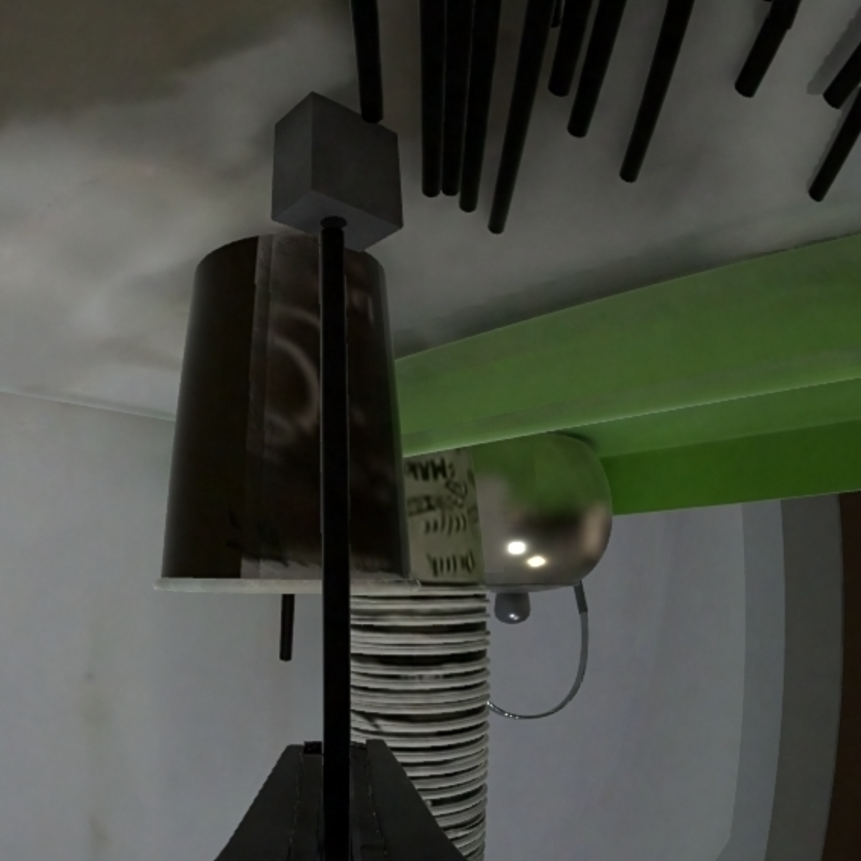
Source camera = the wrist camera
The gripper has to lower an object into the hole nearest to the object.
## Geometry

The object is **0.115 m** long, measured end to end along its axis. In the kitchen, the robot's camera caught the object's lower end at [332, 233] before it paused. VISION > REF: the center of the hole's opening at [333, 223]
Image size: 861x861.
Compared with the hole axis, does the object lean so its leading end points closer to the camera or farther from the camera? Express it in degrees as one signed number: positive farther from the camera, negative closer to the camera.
+1
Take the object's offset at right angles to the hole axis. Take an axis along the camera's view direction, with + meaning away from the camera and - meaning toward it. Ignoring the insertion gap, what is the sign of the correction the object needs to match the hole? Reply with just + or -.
+
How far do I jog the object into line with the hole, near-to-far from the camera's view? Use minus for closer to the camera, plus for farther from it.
+3 mm
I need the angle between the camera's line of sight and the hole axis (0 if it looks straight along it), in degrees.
58
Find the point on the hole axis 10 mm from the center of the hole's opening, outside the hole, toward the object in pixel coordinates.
[334, 271]
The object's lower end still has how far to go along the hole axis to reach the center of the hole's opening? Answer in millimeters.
4 mm
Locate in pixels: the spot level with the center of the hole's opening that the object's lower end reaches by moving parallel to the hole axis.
[331, 215]
